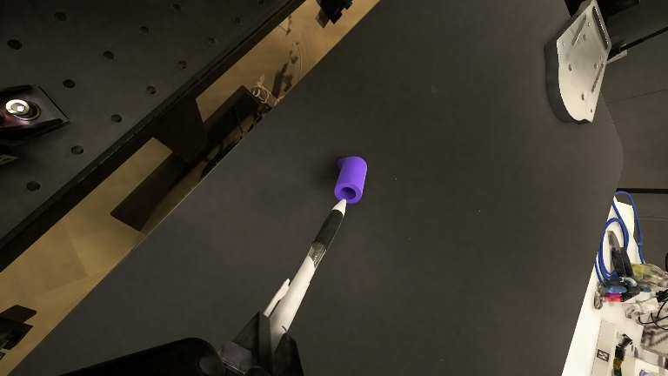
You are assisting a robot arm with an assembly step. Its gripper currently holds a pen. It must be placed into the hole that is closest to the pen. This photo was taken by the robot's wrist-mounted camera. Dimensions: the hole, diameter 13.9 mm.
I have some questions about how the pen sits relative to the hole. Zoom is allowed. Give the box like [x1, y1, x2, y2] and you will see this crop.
[300, 160, 400, 260]
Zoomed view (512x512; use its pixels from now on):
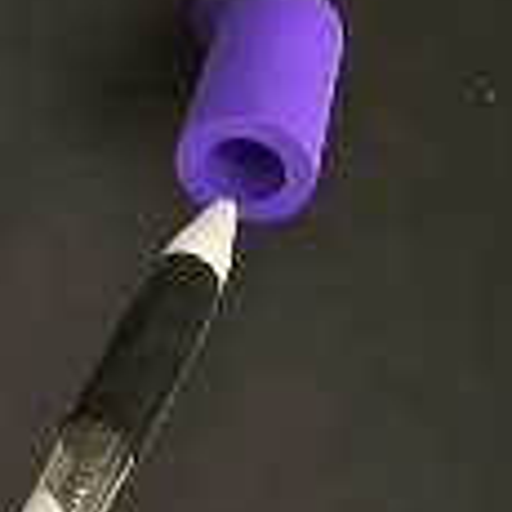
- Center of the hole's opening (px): (244, 170)
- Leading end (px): (225, 207)
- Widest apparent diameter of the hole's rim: 84 px
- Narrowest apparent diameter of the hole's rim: 62 px
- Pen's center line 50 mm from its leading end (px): (107, 430)
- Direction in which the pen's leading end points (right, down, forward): [0.34, -0.53, 0.77]
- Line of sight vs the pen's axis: 41 degrees
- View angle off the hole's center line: 42 degrees
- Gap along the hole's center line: 7.3 mm
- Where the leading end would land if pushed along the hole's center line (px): (234, 178)

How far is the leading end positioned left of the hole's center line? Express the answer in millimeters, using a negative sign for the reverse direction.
+1.3

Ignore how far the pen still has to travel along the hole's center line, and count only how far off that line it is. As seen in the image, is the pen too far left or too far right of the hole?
Too far left

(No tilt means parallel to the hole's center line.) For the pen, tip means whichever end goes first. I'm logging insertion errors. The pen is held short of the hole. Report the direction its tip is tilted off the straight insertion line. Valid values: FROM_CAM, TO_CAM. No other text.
FROM_CAM

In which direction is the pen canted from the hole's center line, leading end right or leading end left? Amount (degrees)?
Right, 8 degrees

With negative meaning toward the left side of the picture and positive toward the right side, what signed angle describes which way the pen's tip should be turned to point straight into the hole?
-8°

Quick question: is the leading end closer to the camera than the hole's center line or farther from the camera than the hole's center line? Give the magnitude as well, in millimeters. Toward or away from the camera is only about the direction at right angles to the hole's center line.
Farther, 2.2 mm

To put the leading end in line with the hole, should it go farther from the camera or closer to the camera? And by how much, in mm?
Closer, 2.2 mm
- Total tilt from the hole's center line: 9 degrees
